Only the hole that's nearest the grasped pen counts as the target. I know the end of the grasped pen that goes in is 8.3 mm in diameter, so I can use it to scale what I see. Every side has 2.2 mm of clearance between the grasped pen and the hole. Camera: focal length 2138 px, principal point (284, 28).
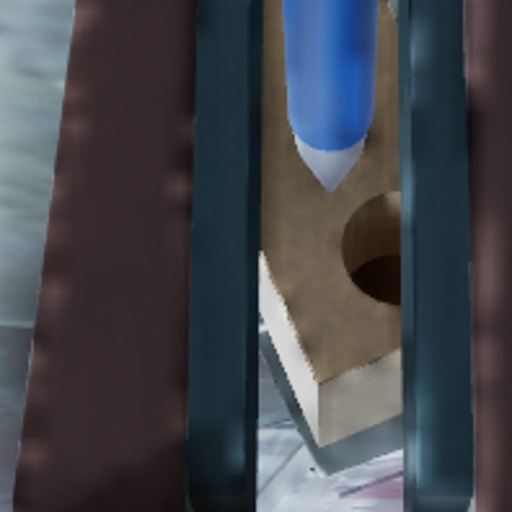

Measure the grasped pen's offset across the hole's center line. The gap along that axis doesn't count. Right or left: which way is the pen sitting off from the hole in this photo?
left
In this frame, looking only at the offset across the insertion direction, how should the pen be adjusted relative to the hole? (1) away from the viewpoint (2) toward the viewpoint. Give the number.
2
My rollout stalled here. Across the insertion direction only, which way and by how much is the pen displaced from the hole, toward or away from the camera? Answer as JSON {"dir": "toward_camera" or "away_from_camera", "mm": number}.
{"dir": "away_from_camera", "mm": 4}
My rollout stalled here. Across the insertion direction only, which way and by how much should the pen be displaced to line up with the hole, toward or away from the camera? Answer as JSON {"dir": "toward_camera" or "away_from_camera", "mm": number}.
{"dir": "toward_camera", "mm": 4}
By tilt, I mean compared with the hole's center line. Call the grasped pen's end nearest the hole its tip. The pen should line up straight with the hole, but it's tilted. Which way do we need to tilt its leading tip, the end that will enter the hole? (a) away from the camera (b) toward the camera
a
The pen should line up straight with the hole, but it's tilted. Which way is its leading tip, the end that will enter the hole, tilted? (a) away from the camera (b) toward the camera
b
